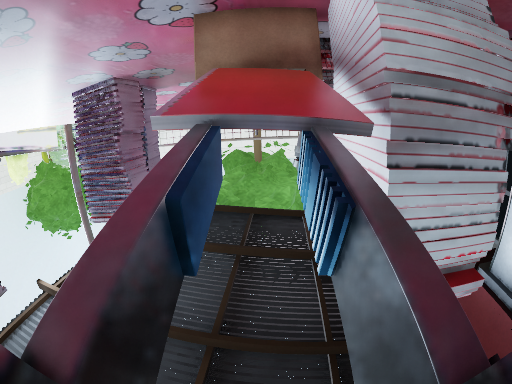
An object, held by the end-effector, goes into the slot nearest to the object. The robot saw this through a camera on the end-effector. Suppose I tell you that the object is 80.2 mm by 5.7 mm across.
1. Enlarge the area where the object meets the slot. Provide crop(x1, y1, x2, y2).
crop(160, 0, 330, 170)
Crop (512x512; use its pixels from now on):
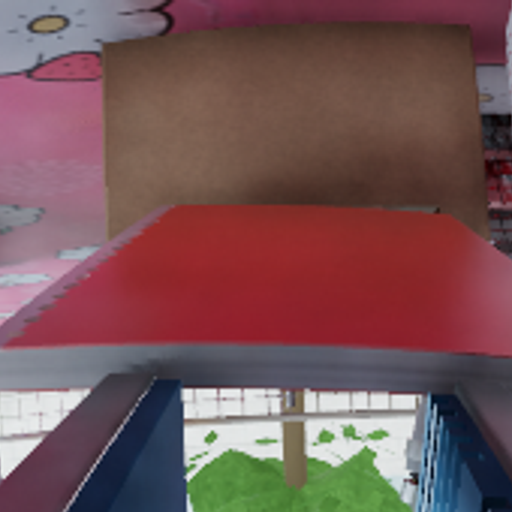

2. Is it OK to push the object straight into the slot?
No. Swing the object's tail end 20 degrees toward the top of the picture, pivoting on its leading end. Turn it 5 degrees anticlockwise, as seen from its tail end. Shift the object 1.6 mm to the left. Then push it straight in.

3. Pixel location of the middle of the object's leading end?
(304, 215)

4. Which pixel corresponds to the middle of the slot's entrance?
(299, 224)

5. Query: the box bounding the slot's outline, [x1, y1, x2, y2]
[157, 206, 440, 250]

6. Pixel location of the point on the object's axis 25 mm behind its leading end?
(305, 228)

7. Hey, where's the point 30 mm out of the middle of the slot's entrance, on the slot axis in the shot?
(299, 201)

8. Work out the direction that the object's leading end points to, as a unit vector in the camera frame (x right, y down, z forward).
[0.01, -0.59, 0.81]

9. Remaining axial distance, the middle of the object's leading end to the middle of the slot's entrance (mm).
Can't tell exactly when looking along the axis: roughly 11 to 35 mm. A side view would settle it.

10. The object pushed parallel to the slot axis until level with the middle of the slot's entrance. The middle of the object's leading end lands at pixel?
(304, 225)

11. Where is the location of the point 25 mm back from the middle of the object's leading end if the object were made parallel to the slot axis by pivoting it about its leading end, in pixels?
(305, 194)
